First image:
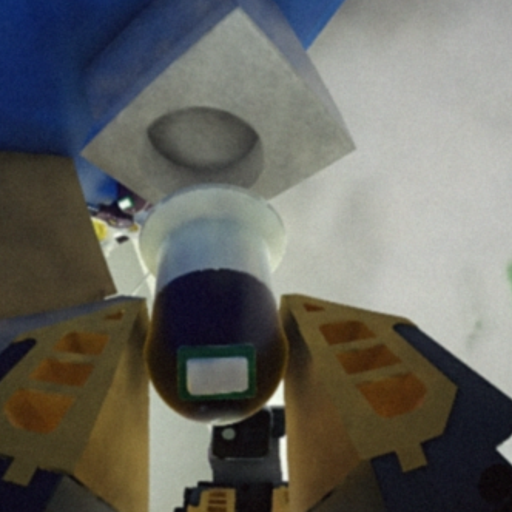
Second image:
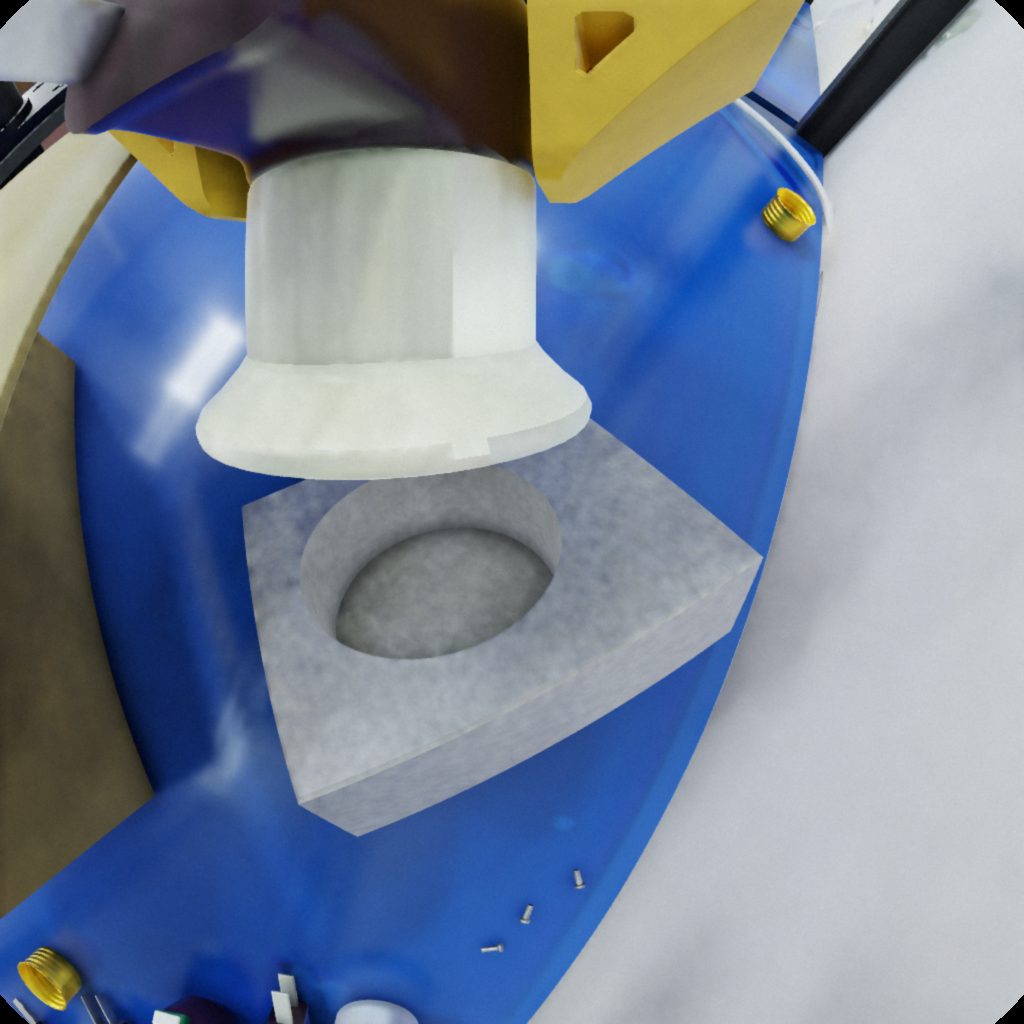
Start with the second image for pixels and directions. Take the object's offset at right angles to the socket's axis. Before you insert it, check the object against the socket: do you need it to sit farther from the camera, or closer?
Farther
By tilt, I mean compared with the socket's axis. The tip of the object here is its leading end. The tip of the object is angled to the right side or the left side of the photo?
It is angled to the left side.
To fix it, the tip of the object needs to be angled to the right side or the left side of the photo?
It needs to be angled to the right side.
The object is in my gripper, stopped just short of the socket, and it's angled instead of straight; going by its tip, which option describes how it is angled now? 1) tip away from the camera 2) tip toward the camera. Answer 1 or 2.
2
